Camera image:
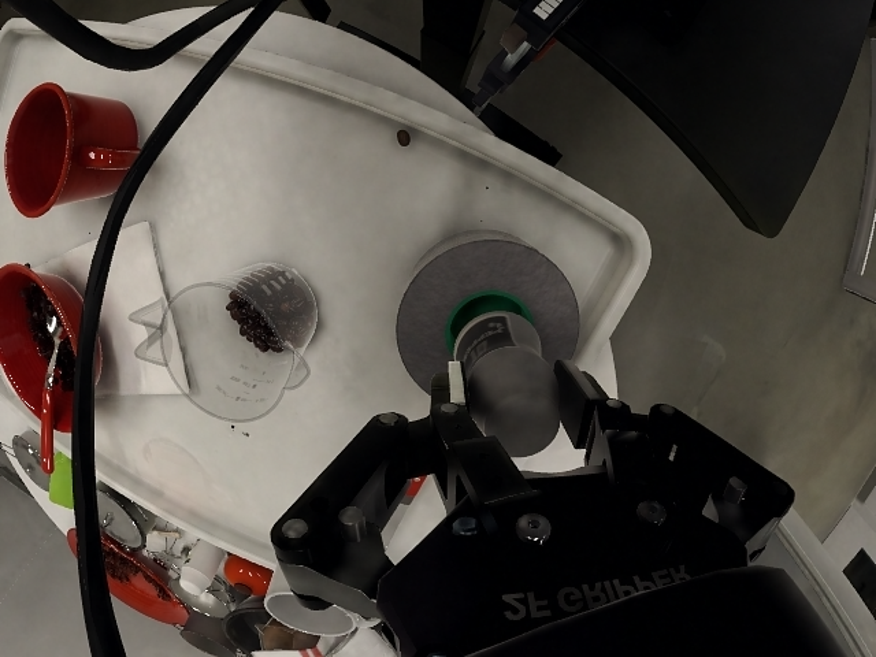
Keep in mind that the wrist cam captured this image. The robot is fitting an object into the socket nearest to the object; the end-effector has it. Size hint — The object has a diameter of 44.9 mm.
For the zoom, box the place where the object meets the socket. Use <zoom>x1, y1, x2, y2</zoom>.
<zoom>360, 220, 580, 440</zoom>
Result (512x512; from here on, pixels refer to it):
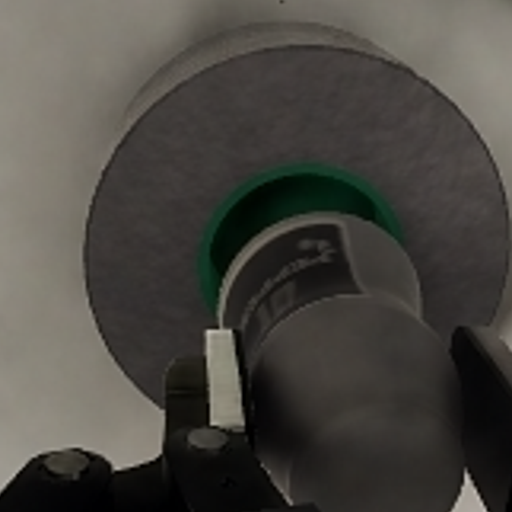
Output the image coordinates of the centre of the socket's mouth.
(303, 265)
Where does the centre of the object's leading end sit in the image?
(319, 309)
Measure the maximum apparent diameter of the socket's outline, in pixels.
188 px
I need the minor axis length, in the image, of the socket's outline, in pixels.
174 px
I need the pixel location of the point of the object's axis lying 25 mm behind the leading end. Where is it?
(337, 360)
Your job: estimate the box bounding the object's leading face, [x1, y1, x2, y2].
[217, 210, 418, 399]
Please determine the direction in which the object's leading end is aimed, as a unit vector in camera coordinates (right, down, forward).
[0.00, -0.34, 0.94]
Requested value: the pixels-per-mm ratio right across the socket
4.1
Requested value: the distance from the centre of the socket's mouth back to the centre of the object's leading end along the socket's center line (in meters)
0.0246 m
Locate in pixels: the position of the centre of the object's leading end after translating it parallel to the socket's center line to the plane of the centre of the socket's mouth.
(305, 266)
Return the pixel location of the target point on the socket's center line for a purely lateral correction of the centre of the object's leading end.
(316, 307)
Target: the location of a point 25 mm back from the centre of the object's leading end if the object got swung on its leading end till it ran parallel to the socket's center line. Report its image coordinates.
(337, 363)
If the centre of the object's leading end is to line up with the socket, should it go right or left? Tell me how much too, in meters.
Left, 0.0006 m
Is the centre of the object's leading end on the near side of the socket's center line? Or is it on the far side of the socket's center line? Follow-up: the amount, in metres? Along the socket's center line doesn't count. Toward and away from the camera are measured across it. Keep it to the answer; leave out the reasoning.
Far side, 0.0006 m
